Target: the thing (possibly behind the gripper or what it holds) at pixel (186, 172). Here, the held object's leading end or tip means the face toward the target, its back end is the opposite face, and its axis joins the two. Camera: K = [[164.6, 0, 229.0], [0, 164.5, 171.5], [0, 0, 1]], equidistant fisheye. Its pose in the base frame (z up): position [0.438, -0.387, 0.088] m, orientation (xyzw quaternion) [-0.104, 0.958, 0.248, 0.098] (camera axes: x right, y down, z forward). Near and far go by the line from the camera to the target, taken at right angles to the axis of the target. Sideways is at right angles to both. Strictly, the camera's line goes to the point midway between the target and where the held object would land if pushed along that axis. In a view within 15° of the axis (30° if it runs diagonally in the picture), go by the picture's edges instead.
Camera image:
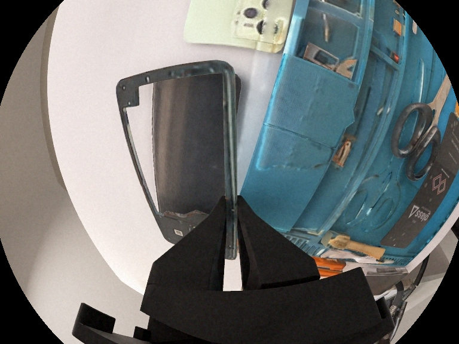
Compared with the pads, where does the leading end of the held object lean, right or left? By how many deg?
Unclear from this view: somewhere between 8° left and 40° right. I'd look again from closer, or from another side.
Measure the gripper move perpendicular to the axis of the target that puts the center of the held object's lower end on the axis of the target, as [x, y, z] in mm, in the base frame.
[5.3, -3.2, 0.0]
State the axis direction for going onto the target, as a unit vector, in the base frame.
[0.00, 0.00, -1.00]
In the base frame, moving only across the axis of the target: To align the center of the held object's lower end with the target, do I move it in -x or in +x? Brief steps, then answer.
Move right ≈ -6.2 mm, along [-0.83, 0.56, 0.00]
Move away from the camera ≈ 0.3 mm, along [0.56, 0.83, 0.00]
x: -6.2 × -0.83 + 0.3 × 0.56 = 5.3 mm
Answer: +x
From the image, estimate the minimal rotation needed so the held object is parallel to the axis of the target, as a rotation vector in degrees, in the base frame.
[5, -2, 0]
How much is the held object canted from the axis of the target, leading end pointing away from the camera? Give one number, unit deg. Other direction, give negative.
-5
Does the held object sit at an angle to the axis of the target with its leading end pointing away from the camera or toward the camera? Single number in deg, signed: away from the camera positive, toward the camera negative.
-5
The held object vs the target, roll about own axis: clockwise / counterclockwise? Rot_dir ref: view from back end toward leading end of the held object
counterclockwise
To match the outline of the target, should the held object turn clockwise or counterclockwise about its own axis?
clockwise
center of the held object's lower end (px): (181, 189)
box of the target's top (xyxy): [152, 68, 247, 243]
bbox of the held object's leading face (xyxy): [118, 56, 237, 259]
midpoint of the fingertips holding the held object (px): (231, 202)
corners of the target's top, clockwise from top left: (152, 68), (247, 73), (217, 243), (160, 223)
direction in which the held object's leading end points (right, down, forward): [0.28, -0.51, 0.81]
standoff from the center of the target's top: 17.8 mm
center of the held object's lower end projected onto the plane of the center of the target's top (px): (192, 177)
